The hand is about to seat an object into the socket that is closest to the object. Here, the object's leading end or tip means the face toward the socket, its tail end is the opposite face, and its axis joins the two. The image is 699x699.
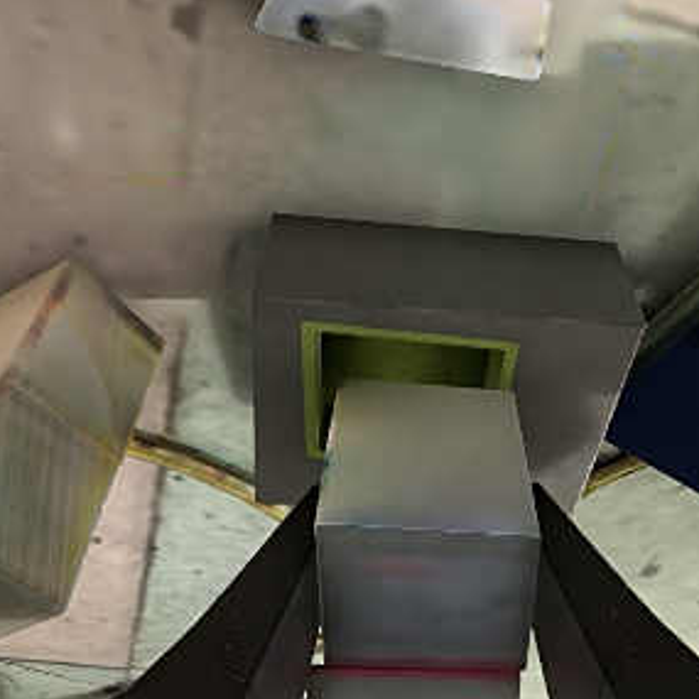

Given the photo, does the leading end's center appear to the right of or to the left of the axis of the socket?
right
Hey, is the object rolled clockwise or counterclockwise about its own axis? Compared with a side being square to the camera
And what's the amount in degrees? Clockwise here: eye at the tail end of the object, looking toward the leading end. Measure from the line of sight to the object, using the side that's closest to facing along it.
3.4° clockwise
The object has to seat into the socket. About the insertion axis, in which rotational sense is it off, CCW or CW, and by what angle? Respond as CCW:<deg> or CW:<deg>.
CCW:3.3
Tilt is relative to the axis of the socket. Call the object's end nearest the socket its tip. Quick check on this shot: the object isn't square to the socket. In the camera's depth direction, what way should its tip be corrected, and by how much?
Toward the camera, 12.0°
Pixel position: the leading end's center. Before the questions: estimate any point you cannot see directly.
x=425, y=445
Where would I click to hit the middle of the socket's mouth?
x=406, y=399
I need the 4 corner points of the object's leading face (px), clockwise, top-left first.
x=340, y=377, x=519, y=384, x=503, y=508, x=338, y=503
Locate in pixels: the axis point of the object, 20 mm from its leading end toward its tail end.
x=425, y=510
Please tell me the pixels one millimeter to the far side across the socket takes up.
3.0
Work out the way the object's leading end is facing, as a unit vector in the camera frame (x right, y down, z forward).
[-0.04, -0.41, 0.91]
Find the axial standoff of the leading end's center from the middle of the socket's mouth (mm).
11.4
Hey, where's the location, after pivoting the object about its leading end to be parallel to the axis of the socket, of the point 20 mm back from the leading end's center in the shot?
x=427, y=524
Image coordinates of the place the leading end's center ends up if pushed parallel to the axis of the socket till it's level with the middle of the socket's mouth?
x=424, y=407
